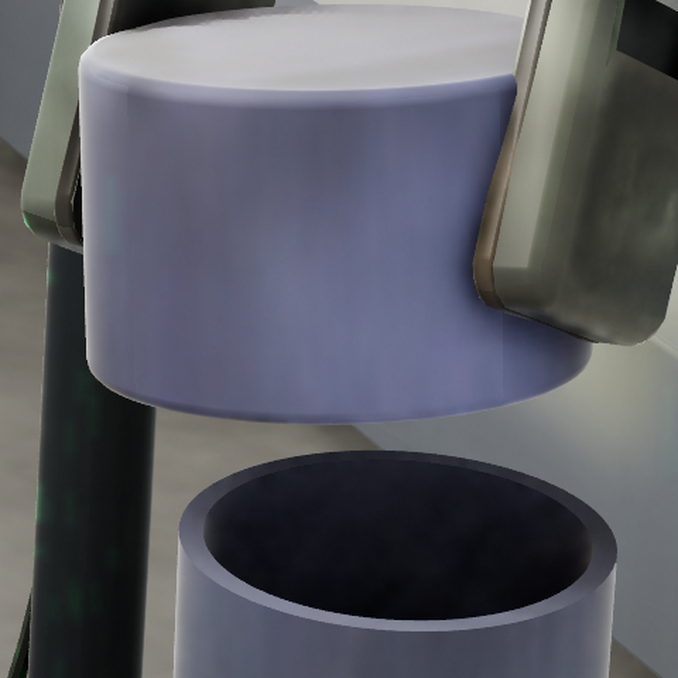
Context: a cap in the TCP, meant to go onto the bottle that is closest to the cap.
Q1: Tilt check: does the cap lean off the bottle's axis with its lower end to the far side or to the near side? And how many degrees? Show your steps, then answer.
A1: If it were straight, the cap would be seen about 68° from end-on
It's seen about 76° from end-on
Its tail end leans 76 - 68 = 8° to the far side, so its lower end points to the near side
So: 8° to the near side
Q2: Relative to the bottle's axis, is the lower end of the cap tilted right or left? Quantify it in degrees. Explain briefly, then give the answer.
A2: Lower end at (339, 364)
20 mm back along its center line: (335, 131)
If it were straight, that would be at (350, 140)
The difference has a component of 15.7 px left
At about 12.07 px/mm, that's 15.7 / 12.07 = 1.3 mm
Its tail end leans asin(1.3 / 20) = 4° that way, so its lower end points right
So: 4° right
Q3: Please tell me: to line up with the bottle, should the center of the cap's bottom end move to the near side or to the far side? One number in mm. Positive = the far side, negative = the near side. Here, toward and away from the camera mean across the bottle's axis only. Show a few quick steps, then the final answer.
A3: Lower end at (339, 364), bottle at (397, 537)
Gap along the axis ≈ 11.7 mm
Pushed straight on, it lands at (333, 491)
Its miss has a component of 41.6 px to the far side
Scale that way ≈ 4.83 px/mm
Offset = 41.6 / 4.83 = 8.6 mm
So: -8.6
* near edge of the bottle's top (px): (394, 631)
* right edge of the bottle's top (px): (619, 548)
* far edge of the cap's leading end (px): (346, 306)
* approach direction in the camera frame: [-0.04, 0.94, 0.34]
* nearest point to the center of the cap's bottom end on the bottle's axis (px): (404, 407)
